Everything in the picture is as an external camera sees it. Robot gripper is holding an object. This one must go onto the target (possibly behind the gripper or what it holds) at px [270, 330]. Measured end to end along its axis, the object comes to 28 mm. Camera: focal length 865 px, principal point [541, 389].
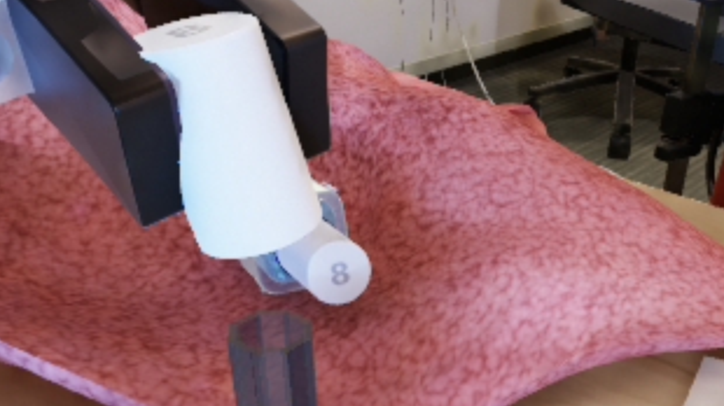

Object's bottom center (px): [261, 228]
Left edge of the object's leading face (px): [199, 244]
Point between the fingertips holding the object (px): [235, 128]
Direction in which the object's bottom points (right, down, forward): [0.14, 0.79, 0.60]
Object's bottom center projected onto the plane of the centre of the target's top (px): [273, 339]
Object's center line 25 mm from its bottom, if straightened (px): [242, 48]
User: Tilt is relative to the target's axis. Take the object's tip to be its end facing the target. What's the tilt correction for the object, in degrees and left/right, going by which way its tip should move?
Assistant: 13° left
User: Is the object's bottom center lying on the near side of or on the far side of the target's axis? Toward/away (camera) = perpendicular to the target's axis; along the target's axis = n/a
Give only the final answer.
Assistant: Near side
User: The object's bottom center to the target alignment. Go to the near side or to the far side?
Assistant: Far side
